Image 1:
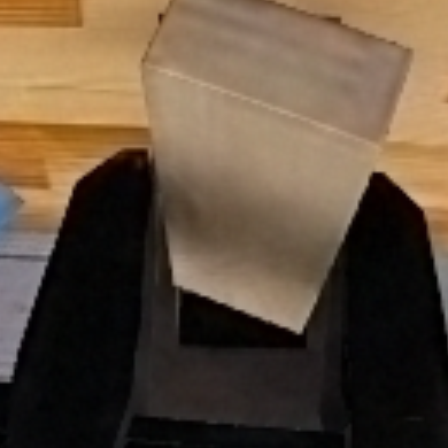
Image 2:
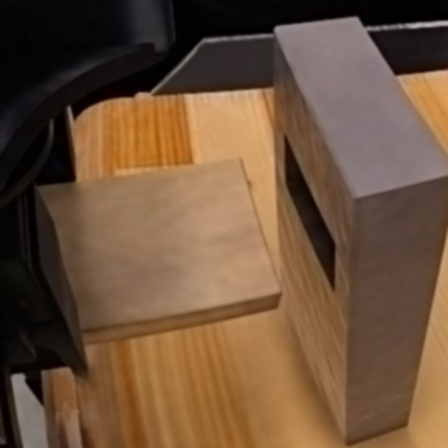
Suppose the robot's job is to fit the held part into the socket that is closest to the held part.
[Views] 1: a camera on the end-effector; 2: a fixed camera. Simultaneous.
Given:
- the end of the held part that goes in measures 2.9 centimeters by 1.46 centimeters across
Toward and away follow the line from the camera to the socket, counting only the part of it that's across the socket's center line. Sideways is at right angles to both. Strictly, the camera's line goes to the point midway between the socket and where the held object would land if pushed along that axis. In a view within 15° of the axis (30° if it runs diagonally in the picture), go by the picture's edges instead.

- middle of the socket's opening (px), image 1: (244, 311)
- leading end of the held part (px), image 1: (248, 279)
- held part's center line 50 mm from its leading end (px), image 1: (259, 194)
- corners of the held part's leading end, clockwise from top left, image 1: (198, 225), (324, 273), (300, 335), (172, 284)
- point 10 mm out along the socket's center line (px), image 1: (246, 300)
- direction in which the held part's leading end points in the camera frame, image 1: [0.09, 0.27, 0.96]
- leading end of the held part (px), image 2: (259, 233)
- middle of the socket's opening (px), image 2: (307, 211)
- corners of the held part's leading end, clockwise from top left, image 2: (242, 155), (284, 292), (279, 308), (240, 182)
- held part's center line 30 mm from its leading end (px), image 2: (115, 258)
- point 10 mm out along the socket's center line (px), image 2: (259, 221)
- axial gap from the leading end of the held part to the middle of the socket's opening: 10.1 mm
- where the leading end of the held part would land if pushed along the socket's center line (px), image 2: (306, 223)
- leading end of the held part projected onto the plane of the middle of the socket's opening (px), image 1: (247, 291)
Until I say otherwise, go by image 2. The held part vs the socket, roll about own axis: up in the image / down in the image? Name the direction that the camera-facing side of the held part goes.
down
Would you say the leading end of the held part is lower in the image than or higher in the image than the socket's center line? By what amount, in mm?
lower, 2.4 mm
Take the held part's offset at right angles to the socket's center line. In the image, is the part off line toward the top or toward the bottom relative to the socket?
Toward the bottom
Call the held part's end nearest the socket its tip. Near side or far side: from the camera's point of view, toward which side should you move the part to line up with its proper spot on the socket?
Near side
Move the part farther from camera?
No
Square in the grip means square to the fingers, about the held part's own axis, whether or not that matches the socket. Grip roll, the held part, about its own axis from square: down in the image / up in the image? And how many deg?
down, 17.0 deg
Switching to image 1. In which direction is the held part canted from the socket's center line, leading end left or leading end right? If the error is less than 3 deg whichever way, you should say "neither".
neither
